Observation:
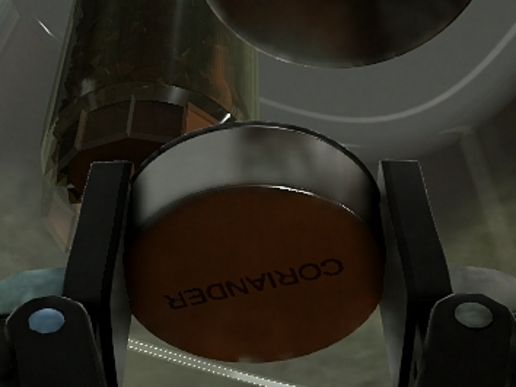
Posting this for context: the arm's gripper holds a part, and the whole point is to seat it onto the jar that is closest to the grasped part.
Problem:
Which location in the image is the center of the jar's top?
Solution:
(143, 213)
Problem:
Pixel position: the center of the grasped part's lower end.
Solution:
(250, 219)
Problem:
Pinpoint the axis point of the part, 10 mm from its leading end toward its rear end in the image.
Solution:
(251, 262)
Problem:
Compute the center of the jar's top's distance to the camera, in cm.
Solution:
19.0 cm
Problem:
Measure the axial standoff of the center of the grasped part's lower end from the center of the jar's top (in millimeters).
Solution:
6.9
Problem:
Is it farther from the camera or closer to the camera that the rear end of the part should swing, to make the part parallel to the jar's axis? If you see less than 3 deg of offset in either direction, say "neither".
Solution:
neither
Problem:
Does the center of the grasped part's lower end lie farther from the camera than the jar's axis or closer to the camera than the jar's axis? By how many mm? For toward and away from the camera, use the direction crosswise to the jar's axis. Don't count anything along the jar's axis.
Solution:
6.6 mm closer
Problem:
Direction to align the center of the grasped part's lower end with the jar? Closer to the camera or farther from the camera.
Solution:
Farther
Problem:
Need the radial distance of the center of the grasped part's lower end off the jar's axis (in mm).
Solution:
19.9
